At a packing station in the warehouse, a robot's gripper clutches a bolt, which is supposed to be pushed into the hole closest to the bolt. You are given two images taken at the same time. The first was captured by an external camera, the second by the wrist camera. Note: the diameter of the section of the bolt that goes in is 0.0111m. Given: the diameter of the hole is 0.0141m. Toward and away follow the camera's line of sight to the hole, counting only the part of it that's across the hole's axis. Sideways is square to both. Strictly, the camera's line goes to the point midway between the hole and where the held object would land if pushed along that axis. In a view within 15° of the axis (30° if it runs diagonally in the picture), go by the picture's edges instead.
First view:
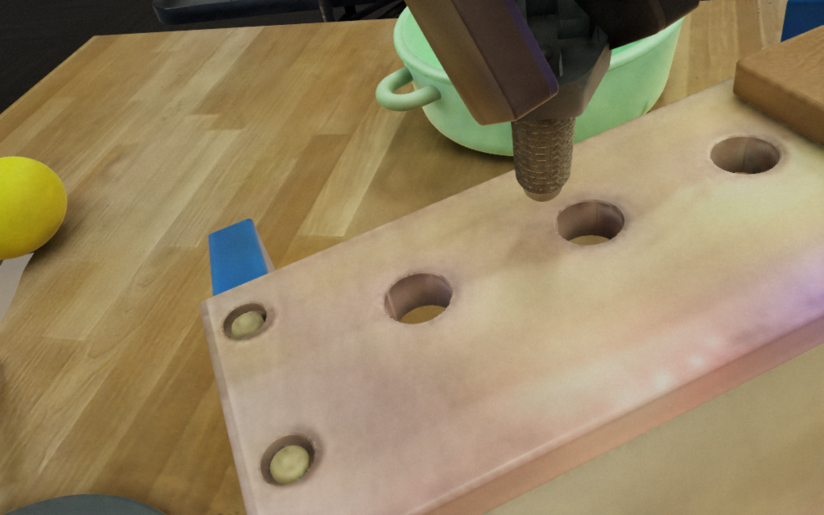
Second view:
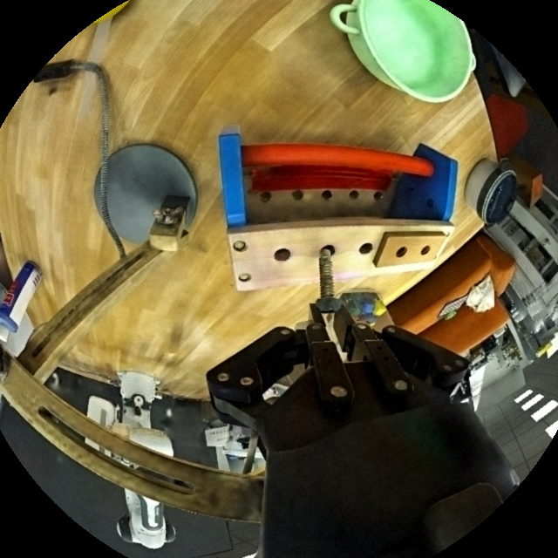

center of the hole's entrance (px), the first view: (588, 221)
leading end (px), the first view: (542, 185)
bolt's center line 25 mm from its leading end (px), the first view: (542, 125)
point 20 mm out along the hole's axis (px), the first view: (586, 145)
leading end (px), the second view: (325, 250)
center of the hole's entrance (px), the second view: (327, 251)
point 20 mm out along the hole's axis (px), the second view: (335, 267)
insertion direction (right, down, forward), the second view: [-0.16, -0.74, 0.65]
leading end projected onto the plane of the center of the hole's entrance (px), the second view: (322, 245)
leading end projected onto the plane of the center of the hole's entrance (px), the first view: (544, 213)

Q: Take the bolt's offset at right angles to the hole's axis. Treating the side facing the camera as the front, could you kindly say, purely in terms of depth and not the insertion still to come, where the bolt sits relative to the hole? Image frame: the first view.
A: Behind it

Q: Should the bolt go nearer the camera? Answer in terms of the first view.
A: Yes

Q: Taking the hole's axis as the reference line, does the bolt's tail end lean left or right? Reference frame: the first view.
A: right

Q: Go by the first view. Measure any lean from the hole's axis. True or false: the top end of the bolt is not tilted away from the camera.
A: True

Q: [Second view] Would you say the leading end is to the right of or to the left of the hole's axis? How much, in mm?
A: 1.7 mm left

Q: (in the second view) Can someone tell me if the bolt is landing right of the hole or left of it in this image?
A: It's landing left of it.

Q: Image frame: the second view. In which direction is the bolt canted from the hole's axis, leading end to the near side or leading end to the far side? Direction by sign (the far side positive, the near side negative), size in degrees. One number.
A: -17.4
